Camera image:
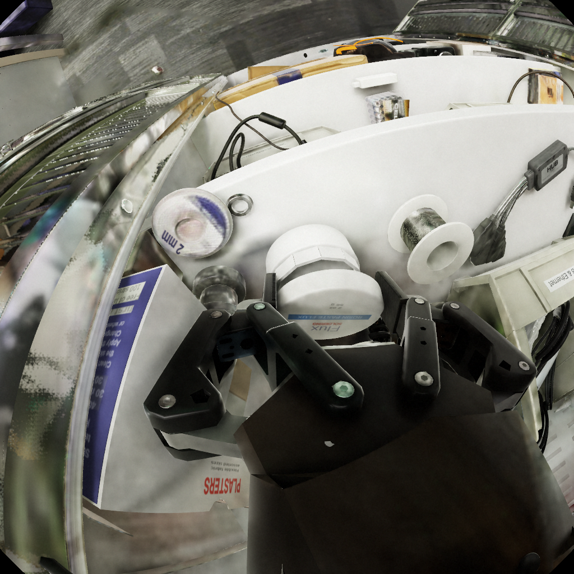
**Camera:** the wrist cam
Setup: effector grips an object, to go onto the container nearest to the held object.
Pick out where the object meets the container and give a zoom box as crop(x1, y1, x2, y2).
crop(230, 200, 400, 370)
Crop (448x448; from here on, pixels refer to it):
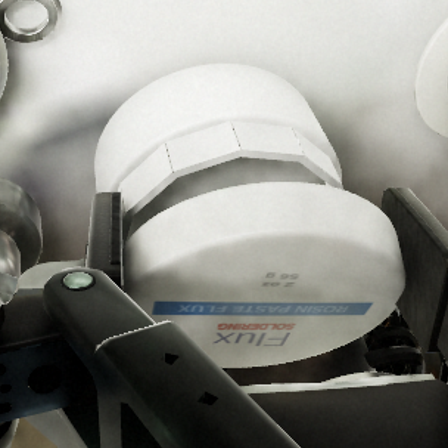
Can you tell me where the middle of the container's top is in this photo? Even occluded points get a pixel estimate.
[234, 241]
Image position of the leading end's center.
[257, 263]
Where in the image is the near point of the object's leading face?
[230, 183]
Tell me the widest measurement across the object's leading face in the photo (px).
282 px
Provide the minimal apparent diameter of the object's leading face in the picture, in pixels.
142 px
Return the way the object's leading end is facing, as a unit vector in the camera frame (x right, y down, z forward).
[-0.04, -0.84, 0.55]
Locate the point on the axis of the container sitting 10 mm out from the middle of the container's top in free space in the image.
[243, 274]
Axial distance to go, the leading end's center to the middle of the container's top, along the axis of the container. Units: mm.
9.5 mm
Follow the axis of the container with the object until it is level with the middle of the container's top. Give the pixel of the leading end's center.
[247, 232]
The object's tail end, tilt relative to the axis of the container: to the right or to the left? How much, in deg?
left, 9°
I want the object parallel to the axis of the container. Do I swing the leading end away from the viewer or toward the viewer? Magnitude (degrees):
away, 7°
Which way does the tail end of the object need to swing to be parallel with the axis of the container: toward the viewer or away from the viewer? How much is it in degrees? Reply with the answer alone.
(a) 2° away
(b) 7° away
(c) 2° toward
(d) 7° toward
d
